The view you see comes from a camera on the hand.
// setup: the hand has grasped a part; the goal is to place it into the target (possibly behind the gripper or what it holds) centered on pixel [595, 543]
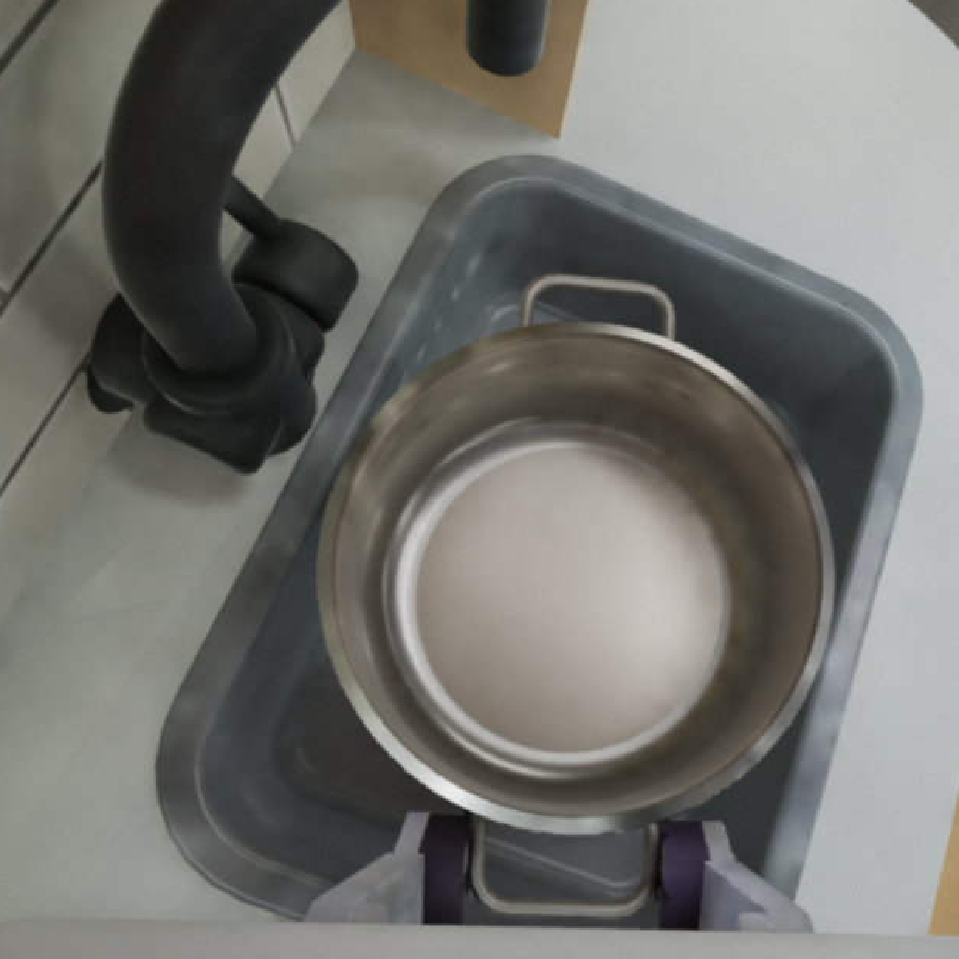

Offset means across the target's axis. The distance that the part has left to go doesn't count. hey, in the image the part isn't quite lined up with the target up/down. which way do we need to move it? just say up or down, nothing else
up
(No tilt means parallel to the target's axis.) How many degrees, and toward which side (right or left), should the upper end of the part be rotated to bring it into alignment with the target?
4° to the right
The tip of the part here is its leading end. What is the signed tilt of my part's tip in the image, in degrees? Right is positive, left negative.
4°
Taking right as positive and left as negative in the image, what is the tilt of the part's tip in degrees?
4°
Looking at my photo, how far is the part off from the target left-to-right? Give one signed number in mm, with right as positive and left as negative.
-8 mm
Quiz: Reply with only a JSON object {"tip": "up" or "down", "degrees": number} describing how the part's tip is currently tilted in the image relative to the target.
{"tip": "down", "degrees": 3}
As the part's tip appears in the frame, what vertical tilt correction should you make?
Tip tilted up
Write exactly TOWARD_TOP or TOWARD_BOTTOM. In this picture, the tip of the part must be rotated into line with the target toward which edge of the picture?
TOWARD_TOP
